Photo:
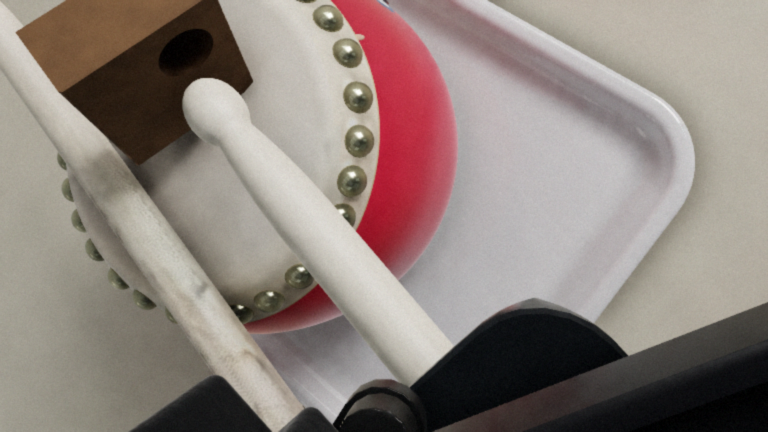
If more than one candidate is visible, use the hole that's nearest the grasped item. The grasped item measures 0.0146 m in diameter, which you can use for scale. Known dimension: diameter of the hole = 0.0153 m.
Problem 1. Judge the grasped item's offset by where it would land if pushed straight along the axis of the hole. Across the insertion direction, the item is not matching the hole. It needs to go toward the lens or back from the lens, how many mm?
Toward the lens, 3.4 mm.

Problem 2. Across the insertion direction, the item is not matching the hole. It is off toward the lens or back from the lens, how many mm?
Back from the lens, 3.4 mm.

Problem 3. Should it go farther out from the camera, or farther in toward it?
Farther in toward the camera, 3.4 mm.

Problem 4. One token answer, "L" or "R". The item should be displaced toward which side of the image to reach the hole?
R

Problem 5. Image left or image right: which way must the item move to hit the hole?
Image right

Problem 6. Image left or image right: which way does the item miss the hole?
Image left
